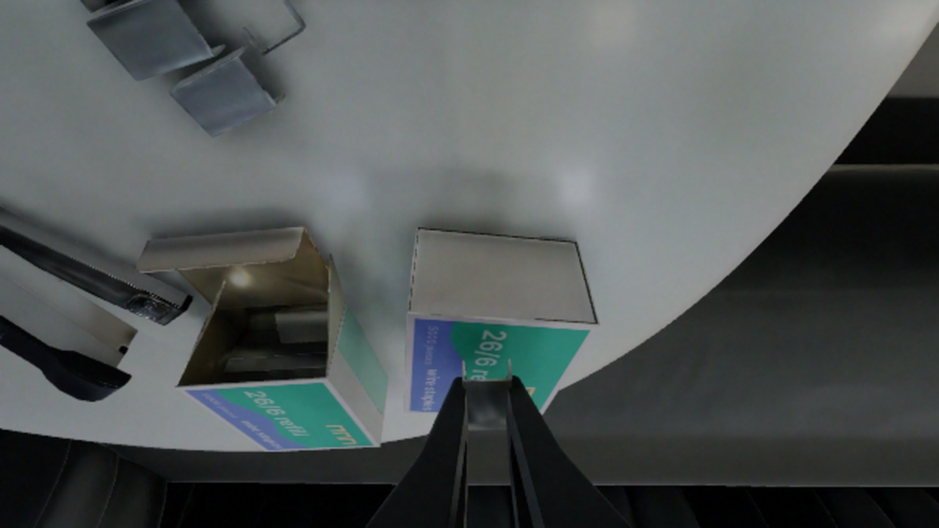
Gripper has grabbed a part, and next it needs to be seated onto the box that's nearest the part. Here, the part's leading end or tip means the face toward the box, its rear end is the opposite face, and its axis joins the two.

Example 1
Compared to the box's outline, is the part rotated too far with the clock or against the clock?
against
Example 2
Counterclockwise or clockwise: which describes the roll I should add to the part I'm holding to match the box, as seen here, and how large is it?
Clockwise, 9.2°.
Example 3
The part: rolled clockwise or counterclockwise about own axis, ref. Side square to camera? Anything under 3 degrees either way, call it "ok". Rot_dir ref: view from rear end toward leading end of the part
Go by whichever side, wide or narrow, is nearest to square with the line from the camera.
ok
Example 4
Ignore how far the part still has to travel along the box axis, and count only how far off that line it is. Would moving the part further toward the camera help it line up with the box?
No
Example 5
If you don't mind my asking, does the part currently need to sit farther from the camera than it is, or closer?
farther
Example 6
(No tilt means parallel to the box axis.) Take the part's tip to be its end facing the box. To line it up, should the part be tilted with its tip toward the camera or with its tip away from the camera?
Tilt it 1.8° with its tip toward the camera.
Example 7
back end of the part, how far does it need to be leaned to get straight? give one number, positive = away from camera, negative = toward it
+1.8°
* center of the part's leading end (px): [486, 387]
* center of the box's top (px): [486, 376]
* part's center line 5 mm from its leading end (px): [487, 404]
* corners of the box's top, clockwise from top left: [405, 312], [602, 326], [540, 419], [403, 413]
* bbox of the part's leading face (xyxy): [462, 359, 510, 411]
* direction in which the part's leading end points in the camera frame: [-0.01, -0.72, 0.70]
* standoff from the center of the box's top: 10.6 mm
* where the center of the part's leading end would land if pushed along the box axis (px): [485, 354]
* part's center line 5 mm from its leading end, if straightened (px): [487, 404]
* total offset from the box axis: 14.4 mm
